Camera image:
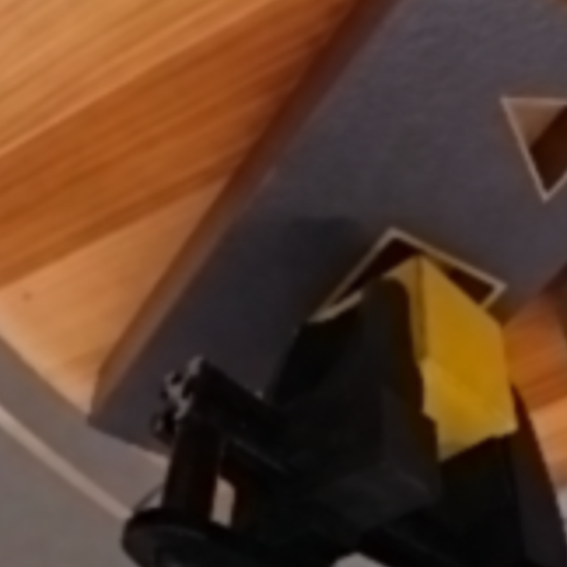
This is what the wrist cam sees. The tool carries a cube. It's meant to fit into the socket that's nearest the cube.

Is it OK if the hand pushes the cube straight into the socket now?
Not yet. Tilt the cube's back end 5 degrees to the right, pivoting on its leading end. Twist it 14 degrees anticlockwise, as seen from its back end. Move the cube 3.2 mm away from the viewer. Then slide it straight in.
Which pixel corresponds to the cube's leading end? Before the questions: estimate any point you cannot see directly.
(409, 320)
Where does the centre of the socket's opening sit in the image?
(407, 305)
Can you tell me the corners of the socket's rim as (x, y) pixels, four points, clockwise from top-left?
(392, 235), (497, 287), (420, 364), (317, 321)
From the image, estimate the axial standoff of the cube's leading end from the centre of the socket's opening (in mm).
8.2
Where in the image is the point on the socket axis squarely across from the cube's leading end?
(411, 330)
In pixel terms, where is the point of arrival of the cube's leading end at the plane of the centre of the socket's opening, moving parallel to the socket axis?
(404, 295)
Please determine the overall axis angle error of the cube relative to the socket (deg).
5
